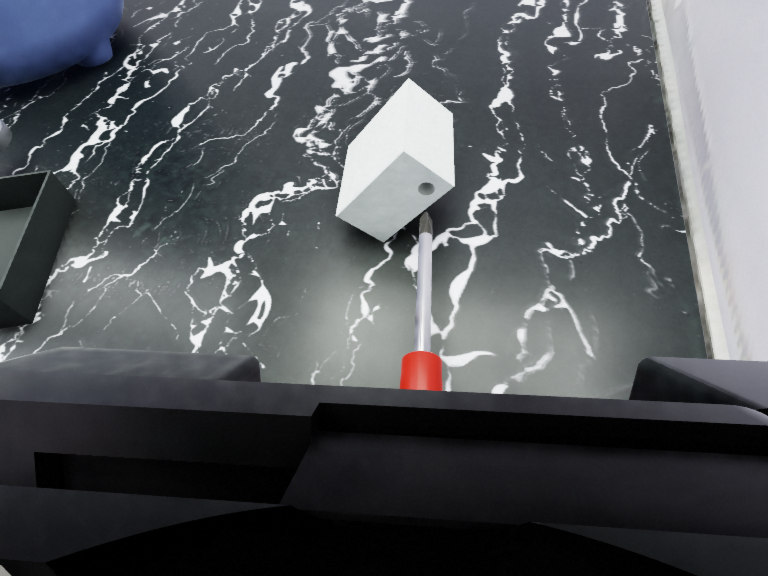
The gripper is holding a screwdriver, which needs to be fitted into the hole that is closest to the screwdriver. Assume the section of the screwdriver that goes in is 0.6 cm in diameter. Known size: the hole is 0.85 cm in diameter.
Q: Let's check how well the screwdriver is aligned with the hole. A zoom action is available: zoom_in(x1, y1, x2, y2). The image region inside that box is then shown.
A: zoom_in(380, 130, 490, 240)
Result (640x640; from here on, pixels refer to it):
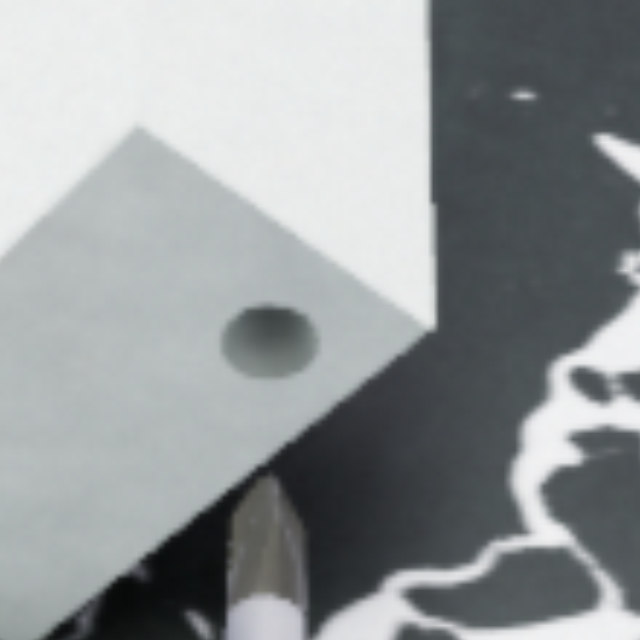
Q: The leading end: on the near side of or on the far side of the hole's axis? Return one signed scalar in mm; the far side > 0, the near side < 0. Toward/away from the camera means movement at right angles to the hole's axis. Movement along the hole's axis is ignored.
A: -3
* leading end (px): (269, 479)
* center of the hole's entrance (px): (269, 342)
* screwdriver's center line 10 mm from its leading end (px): (267, 568)
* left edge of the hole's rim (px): (219, 342)
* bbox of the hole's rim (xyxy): [220, 305, 319, 379]
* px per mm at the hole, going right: 11.8
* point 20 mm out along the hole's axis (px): (265, 514)
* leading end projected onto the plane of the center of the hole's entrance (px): (273, 319)
